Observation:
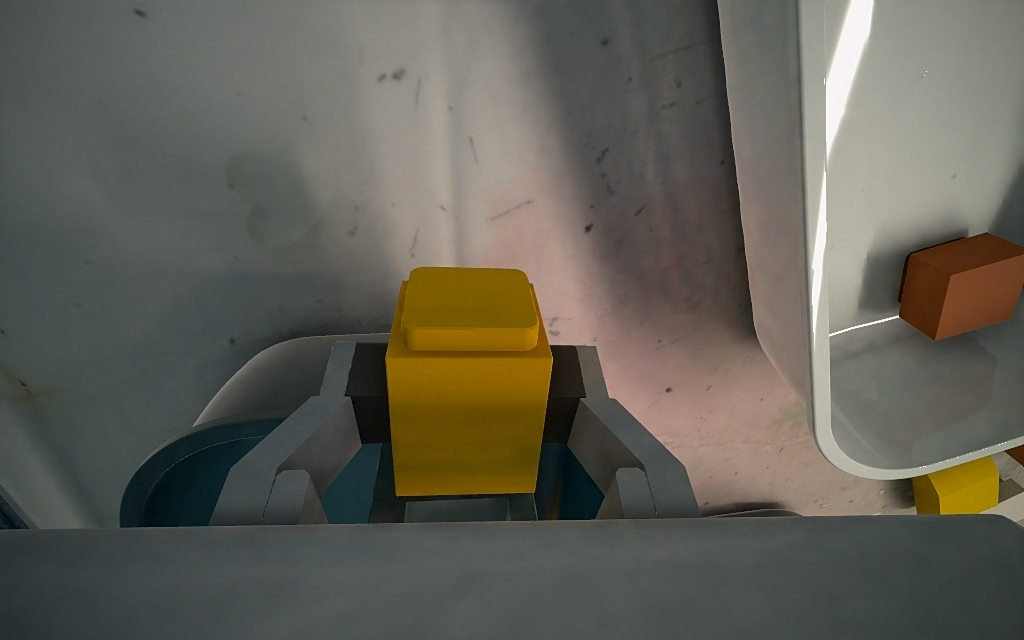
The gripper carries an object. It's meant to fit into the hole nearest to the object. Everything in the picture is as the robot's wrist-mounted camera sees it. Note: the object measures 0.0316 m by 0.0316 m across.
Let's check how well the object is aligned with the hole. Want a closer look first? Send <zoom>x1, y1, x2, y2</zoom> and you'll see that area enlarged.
<zoom>330, 210, 760, 640</zoom>
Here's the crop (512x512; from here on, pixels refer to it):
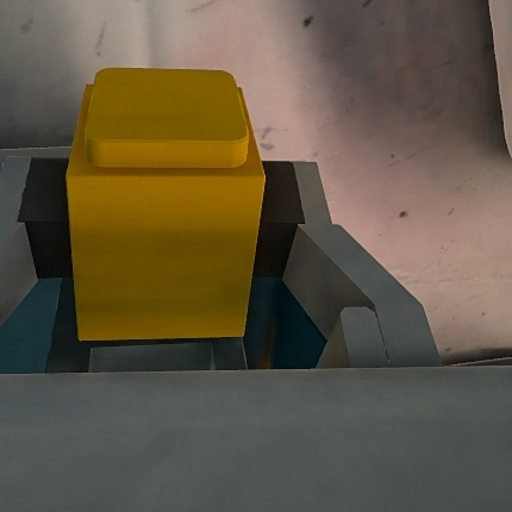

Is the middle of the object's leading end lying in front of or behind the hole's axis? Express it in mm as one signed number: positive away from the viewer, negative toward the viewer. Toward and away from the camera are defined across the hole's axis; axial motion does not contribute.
0.3

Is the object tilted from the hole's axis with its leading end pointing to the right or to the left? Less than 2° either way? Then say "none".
none
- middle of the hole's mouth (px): x=152, y=399
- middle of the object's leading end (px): x=161, y=278
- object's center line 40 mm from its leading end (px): x=166, y=116
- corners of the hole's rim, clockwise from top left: x=90, y=347, x=212, y=342, x=225, y=460, x=79, y=470
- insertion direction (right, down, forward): [-0.06, 0.85, 0.52]
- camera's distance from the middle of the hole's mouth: 16.3 cm
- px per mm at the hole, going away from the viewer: 3.6
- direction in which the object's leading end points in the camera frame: [-0.07, 0.85, 0.52]
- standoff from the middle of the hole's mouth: 41.1 mm
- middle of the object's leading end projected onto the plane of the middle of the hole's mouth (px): x=160, y=397
